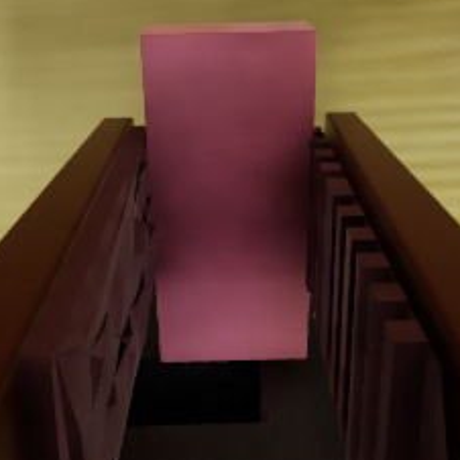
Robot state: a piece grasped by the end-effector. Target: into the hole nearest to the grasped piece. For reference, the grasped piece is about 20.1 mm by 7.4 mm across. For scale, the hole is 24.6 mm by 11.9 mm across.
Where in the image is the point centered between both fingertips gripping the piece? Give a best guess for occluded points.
[230, 195]
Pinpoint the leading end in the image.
[232, 343]
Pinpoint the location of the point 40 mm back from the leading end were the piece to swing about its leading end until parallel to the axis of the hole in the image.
[228, 70]
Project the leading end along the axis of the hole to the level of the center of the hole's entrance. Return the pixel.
[233, 354]
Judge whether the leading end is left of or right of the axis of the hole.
right
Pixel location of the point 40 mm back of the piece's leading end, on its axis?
[228, 70]
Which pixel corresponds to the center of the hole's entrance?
[173, 388]
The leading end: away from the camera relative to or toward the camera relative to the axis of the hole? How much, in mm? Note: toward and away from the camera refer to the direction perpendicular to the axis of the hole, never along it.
away, 5.8 mm
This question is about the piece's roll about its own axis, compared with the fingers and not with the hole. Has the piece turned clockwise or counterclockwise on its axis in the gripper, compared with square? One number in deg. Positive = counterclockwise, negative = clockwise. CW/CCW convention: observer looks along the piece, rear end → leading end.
1
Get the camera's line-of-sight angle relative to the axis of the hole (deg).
47°
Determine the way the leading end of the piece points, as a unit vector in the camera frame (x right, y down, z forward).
[0.02, 0.95, 0.31]
